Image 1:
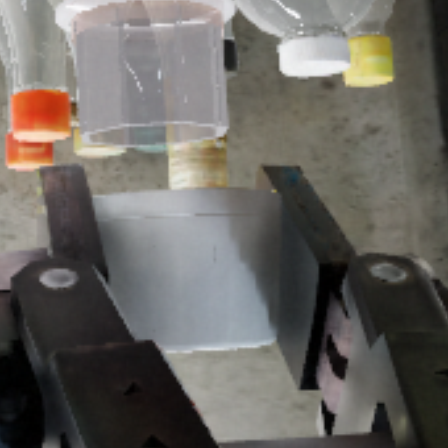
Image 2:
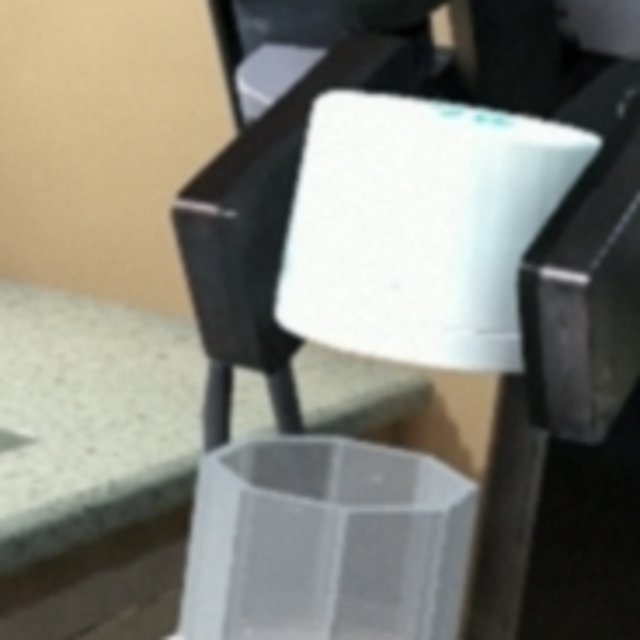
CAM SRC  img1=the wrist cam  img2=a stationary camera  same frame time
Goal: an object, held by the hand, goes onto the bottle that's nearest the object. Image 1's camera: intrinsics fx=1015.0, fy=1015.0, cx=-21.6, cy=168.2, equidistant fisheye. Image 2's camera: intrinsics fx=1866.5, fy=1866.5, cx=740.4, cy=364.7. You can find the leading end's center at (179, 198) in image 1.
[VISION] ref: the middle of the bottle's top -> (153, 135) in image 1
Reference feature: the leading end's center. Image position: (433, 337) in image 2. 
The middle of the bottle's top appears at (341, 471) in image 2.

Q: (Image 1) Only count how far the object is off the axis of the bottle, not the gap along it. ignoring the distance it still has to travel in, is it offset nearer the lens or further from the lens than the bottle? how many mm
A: nearer the lens, 13 mm
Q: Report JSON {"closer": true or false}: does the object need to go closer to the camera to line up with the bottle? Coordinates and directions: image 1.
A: {"closer": false}
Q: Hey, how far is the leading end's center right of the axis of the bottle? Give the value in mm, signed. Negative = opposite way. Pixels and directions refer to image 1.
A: +4
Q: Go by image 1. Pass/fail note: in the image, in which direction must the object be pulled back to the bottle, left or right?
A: Left
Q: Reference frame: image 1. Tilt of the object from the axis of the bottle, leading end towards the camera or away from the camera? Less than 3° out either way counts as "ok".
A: ok
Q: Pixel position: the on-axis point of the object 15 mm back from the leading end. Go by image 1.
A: (183, 293)
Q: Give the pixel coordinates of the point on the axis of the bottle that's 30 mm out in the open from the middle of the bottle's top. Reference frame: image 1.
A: (161, 308)
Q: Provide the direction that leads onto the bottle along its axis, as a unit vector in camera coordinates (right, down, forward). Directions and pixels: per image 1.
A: [-0.03, -0.99, 0.13]
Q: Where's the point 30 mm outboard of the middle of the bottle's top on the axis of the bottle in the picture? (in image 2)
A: (383, 173)
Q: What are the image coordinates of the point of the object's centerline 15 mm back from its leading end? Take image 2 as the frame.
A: (452, 196)
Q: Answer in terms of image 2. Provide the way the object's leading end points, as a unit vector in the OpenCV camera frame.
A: [-0.17, 0.97, 0.17]
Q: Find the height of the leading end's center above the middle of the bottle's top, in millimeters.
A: 12
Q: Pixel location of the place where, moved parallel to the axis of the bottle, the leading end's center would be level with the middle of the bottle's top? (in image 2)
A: (416, 451)
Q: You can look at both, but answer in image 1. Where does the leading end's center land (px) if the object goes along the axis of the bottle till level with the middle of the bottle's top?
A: (175, 121)
